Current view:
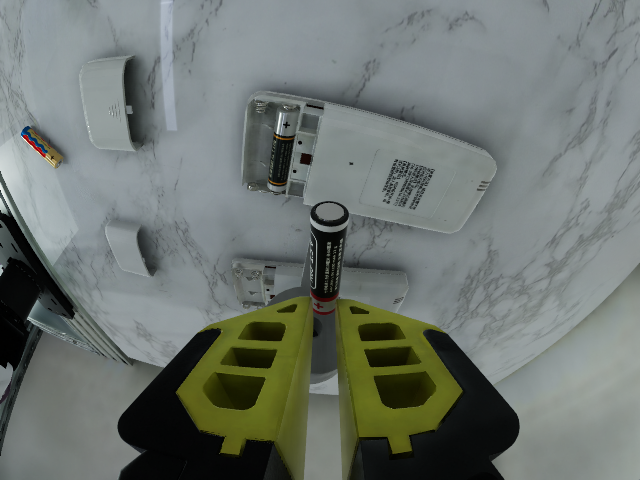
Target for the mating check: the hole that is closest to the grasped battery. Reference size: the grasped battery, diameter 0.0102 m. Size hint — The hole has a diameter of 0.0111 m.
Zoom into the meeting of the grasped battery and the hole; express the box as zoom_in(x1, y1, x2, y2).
zoom_in(250, 220, 440, 410)
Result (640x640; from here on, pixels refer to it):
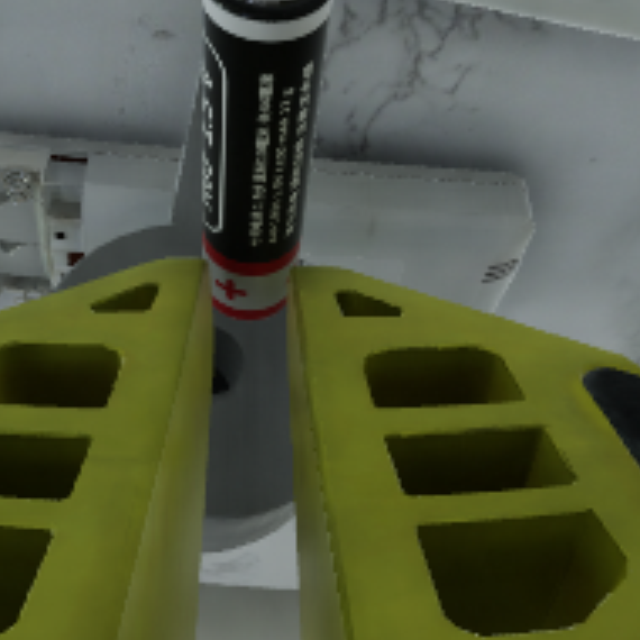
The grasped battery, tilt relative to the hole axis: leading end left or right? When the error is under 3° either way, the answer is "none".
right
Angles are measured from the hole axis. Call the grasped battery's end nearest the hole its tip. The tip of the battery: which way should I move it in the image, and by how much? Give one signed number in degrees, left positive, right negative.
10°
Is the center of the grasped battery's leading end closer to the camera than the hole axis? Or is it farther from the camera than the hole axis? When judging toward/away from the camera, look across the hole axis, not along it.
closer
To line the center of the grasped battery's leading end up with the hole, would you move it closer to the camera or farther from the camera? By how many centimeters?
farther, 0.58 cm
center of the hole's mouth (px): [205, 358]
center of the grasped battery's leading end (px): [247, 289]
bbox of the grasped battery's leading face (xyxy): [202, 252, 292, 327]
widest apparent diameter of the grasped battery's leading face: 90 px
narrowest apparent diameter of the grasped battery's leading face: 75 px
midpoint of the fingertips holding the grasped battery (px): [251, 280]
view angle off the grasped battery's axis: 33°
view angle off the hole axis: 30°
